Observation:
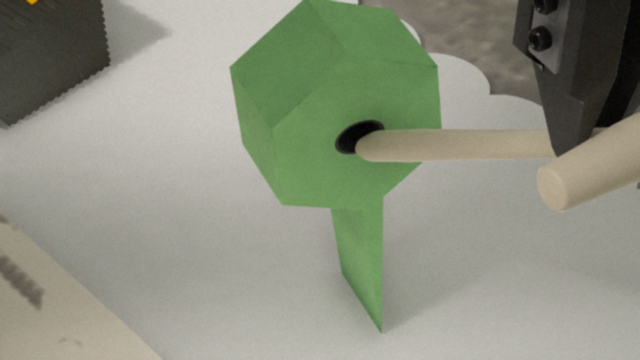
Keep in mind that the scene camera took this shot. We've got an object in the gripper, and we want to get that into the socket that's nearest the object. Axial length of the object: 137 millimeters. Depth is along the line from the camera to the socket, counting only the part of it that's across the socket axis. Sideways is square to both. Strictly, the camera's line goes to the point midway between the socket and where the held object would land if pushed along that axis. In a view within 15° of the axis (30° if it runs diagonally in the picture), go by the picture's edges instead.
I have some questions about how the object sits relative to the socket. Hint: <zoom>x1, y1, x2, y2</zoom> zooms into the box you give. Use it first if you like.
<zoom>260, 100, 470, 310</zoom>
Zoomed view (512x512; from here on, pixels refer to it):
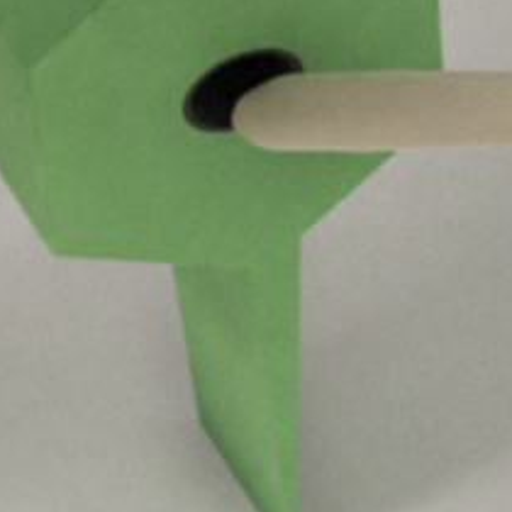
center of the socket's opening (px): (243, 90)
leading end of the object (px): (259, 112)
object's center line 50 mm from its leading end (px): (482, 111)
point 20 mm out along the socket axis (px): (317, 193)
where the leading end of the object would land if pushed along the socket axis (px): (245, 92)
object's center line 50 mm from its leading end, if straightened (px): (456, 384)
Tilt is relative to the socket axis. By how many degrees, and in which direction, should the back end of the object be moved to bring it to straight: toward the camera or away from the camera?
29°, away from the camera
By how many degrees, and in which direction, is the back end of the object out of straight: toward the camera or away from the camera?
29°, toward the camera
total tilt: 36°
